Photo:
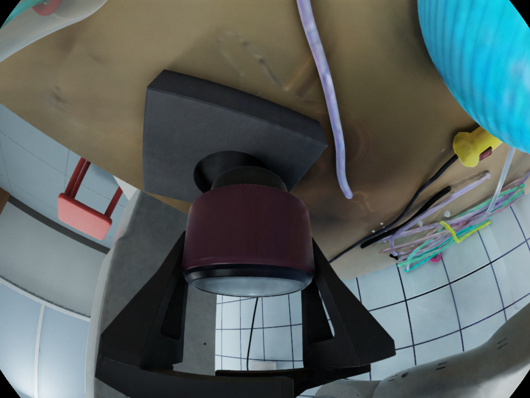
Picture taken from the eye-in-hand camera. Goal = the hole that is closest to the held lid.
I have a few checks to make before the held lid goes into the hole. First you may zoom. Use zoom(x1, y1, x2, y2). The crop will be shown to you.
zoom(130, 150, 340, 360)
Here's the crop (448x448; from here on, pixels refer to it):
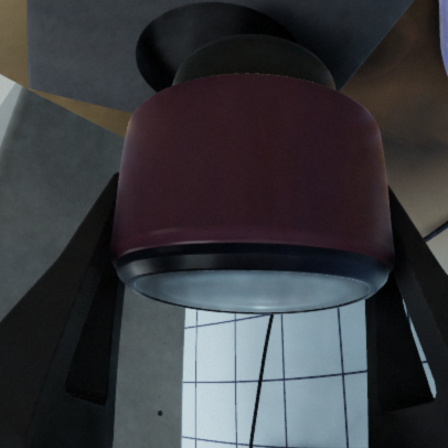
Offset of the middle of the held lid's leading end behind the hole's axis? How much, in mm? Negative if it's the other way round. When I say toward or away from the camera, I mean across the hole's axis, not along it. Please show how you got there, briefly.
Leading end at [254, 82], hole at [218, 65]
Gap along the axis ≈ 1.8 mm
Pushed straight in, it lands at [254, 78]
Its miss has a component of 10.6 px away from the viewer
Scale that way ≈ 2.15 px/mm
Offset = 10.6 / 2.15 = 4.9 mm
Final answer: 4.9
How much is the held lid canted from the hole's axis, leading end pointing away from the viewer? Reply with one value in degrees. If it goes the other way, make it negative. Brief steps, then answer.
Leading end at [254, 82]
50 mm back along its center line: [251, 240]
If it were straight, that would be at [251, 237]
The difference has a component of 2.9 px away from the viewer
At about 1.39 px/mm, that's 2.9 / 1.39 = 2.1 mm
Its rear end leans asin(2.1 / 50) = 2° that way, so its leading end points toward the viewer
Final answer: -2
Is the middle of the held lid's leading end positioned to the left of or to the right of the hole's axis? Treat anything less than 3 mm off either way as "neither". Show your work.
Leading end at [254, 82], hole at [218, 65]
Gap along the axis ≈ 1.8 mm
Pushed straight in, it lands at [254, 78]
Its miss has a component of 36.8 px to the right
Scale that way ≈ 3.27 px/mm
Offset = 36.8 / 3.27 = 11.3 mm
Final answer: Right
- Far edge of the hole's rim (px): [218, 114]
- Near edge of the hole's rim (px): [219, 1]
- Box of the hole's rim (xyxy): [135, 2, 302, 114]
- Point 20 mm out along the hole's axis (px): [213, 119]
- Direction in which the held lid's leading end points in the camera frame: [-0.02, -0.82, 0.57]
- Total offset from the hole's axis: 12.3 mm
